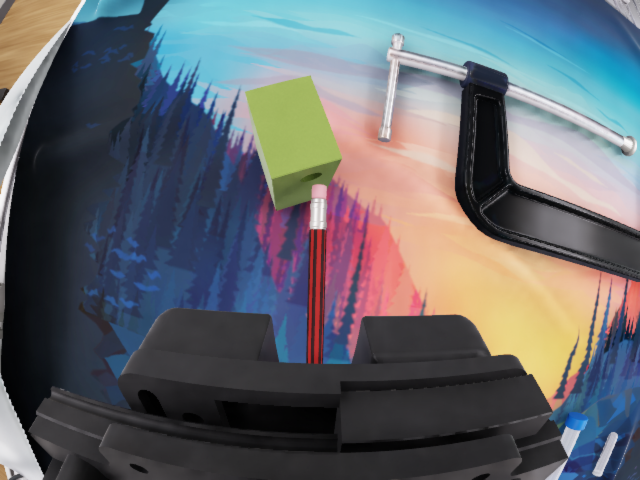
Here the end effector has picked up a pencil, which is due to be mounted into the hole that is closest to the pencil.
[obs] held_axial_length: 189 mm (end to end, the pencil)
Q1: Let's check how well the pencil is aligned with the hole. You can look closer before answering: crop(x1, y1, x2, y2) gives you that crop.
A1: crop(260, 140, 370, 250)
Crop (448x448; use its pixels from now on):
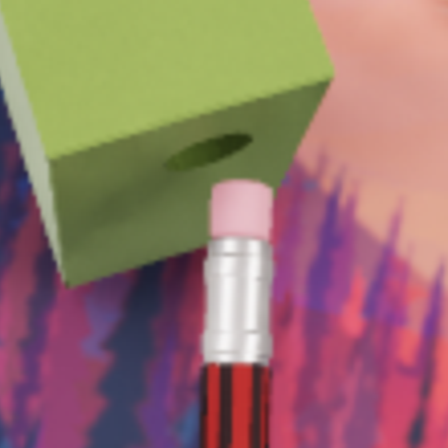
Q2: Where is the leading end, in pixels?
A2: [241, 185]
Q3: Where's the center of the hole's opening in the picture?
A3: [208, 152]
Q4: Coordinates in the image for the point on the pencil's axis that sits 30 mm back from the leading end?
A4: [234, 434]
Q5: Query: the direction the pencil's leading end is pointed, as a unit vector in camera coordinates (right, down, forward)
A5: [0.03, -1.00, 0.07]
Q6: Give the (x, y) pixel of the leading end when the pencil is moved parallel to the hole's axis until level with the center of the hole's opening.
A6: [223, 134]
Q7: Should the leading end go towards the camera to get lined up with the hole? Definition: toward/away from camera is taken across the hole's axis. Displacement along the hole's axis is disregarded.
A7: no
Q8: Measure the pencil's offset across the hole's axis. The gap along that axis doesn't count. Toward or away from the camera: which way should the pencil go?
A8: Away from the camera
